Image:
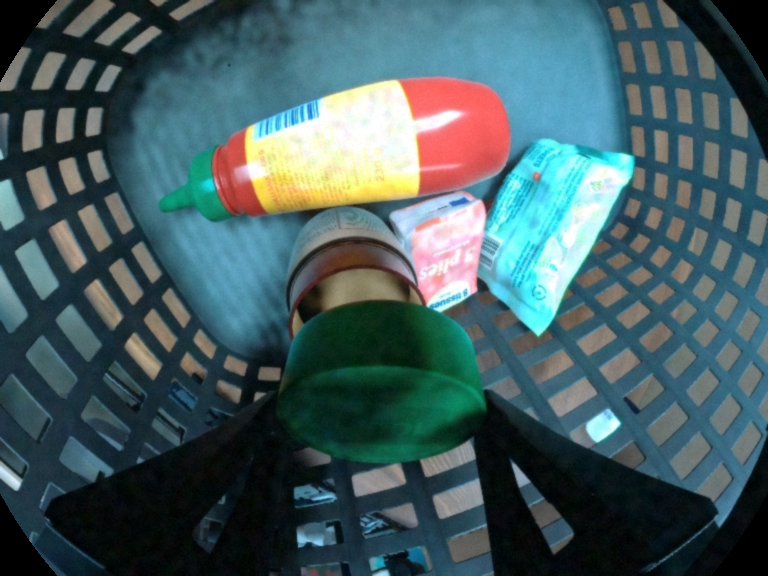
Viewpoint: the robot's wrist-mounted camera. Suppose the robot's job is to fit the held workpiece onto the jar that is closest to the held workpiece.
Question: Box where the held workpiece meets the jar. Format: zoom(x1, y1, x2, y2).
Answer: zoom(230, 210, 520, 500)
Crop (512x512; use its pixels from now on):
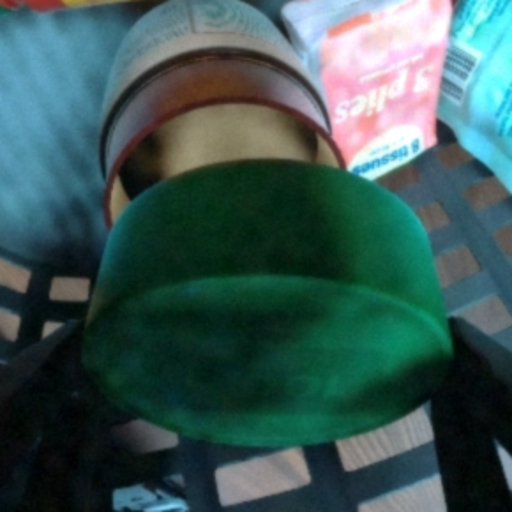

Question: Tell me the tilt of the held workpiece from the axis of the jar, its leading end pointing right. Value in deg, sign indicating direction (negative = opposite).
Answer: +12

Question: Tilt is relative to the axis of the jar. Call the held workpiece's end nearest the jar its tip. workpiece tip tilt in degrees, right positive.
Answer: 12

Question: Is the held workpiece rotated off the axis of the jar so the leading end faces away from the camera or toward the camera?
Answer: Toward

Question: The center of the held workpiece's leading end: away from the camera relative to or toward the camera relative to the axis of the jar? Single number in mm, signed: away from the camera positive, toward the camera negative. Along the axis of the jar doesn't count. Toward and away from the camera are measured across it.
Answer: +3.2

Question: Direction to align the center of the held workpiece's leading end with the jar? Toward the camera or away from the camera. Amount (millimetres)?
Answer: Toward, 3.2 mm
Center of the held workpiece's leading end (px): [268, 283]
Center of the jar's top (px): [229, 210]
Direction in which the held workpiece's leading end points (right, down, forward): [0.01, -0.60, 0.80]

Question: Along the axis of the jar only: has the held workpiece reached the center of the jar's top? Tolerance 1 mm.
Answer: No
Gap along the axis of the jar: 22.8 mm
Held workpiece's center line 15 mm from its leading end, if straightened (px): [283, 338]
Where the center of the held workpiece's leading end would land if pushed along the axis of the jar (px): [250, 216]
